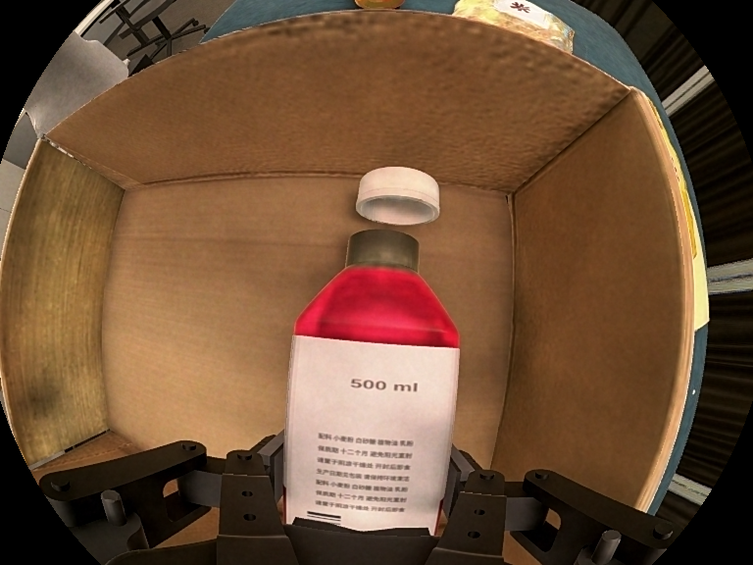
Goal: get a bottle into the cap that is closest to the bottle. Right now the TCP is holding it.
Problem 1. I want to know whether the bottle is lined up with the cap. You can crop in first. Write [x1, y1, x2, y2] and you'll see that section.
[190, 110, 550, 470]
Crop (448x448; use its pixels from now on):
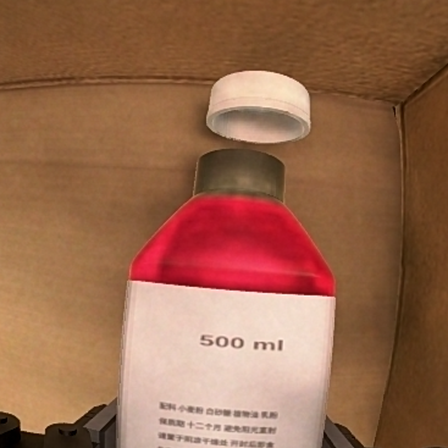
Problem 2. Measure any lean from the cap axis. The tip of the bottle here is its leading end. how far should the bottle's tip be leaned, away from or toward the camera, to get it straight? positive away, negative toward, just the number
-10°
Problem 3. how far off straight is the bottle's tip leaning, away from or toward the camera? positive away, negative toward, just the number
+10°
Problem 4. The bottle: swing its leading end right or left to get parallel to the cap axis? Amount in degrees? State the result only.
1° right
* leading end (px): (241, 168)
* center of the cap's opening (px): (258, 127)
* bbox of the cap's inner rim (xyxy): [213, 108, 304, 142]
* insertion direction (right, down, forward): [0.09, -0.99, 0.10]
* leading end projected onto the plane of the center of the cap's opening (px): (244, 127)
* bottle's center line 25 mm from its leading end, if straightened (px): (235, 231)
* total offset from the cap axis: 5.5 mm
